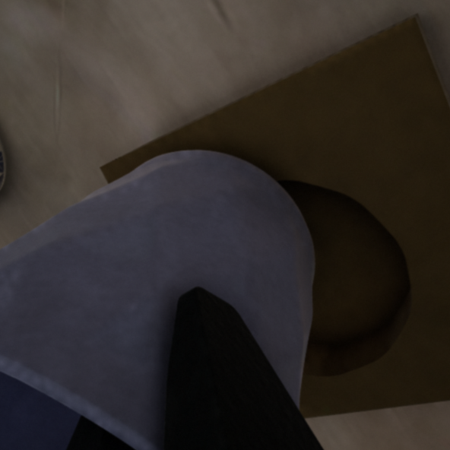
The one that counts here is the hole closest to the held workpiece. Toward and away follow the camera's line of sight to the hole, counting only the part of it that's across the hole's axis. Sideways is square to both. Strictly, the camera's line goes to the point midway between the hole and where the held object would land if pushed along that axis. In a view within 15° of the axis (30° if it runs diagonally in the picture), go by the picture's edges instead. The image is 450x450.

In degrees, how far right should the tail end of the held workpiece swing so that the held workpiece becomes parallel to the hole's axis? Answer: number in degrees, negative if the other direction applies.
-5.0
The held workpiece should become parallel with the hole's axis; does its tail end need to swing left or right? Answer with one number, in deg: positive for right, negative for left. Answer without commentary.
-5.0
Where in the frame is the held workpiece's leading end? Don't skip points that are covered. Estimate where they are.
(209, 246)
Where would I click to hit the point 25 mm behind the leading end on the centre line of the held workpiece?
(182, 289)
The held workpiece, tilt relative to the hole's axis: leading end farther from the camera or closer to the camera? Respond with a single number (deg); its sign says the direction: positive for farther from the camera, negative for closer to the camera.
-1.0
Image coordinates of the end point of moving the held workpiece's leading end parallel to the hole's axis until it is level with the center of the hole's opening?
(216, 239)
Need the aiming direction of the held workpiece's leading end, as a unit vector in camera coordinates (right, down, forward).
[0.28, -0.41, 0.87]
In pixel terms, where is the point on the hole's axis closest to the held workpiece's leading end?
(291, 293)
